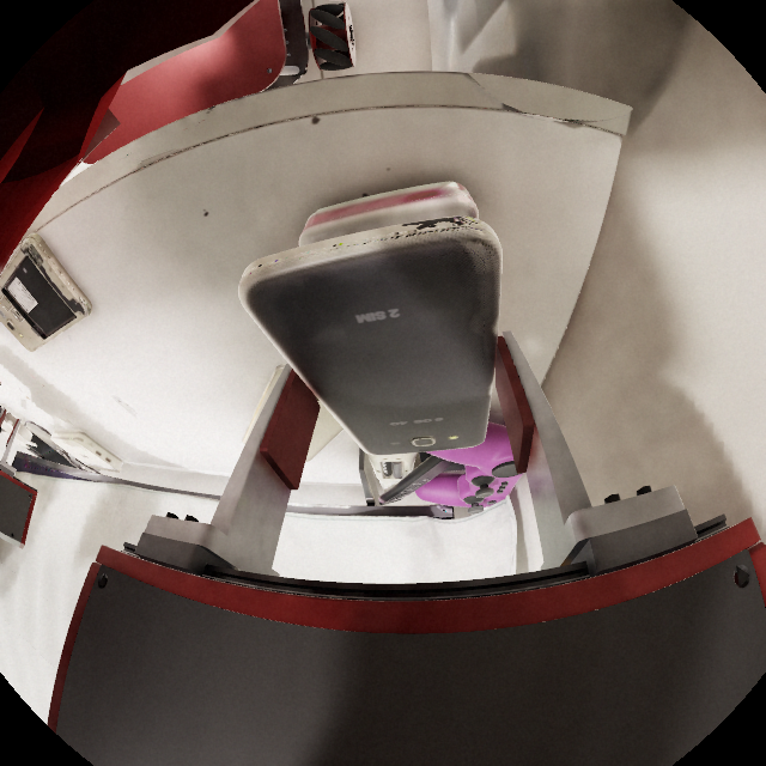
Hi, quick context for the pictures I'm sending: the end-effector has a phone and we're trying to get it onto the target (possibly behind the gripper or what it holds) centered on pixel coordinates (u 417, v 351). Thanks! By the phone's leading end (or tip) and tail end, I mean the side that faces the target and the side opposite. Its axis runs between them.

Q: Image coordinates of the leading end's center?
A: (404,379)

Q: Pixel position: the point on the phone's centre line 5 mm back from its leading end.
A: (404,389)

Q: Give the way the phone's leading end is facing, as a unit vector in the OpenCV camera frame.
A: [0.00, -0.86, 0.51]

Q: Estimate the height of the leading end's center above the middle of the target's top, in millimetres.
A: 32.0 mm

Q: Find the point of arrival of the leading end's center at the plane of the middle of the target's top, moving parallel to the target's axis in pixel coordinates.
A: (402,326)

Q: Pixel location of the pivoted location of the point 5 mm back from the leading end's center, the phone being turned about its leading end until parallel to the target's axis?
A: (404,389)

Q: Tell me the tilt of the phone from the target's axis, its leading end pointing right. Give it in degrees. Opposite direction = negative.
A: -0.3

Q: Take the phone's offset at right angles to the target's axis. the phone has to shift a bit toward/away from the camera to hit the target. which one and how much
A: away, 18.8 mm

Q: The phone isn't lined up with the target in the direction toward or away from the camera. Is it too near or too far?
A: Too near

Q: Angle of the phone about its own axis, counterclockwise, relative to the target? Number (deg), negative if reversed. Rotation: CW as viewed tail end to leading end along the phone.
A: -1.0

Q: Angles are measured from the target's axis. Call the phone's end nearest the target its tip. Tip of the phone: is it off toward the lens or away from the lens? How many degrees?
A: Toward the lens, 6.5°

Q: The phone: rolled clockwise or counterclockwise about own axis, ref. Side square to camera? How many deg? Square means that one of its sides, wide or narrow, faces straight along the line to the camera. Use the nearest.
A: counterclockwise, 8.8 degrees

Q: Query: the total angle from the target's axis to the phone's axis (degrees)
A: 6.6 degrees
